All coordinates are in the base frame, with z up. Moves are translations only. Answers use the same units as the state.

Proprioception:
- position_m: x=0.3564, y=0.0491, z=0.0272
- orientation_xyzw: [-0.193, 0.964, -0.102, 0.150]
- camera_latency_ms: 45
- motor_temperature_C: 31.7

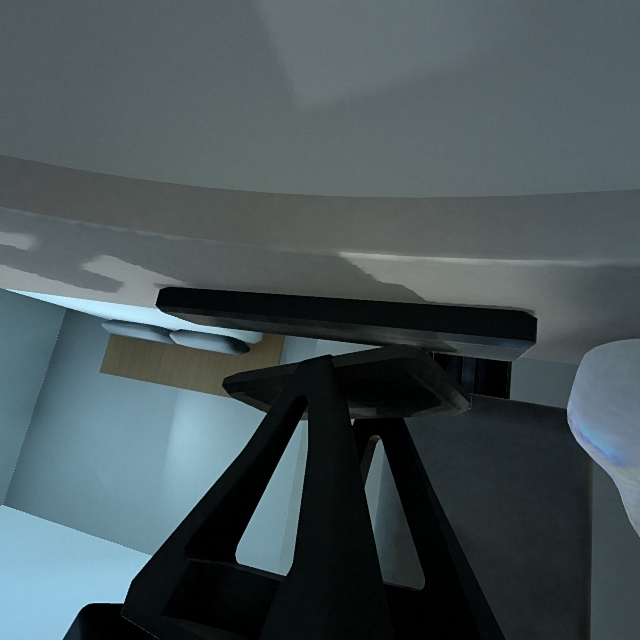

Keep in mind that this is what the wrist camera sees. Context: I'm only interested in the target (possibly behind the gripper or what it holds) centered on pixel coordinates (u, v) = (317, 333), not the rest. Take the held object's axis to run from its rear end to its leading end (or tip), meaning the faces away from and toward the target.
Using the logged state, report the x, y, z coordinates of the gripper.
x=0.3564, y=0.0491, z=0.0272
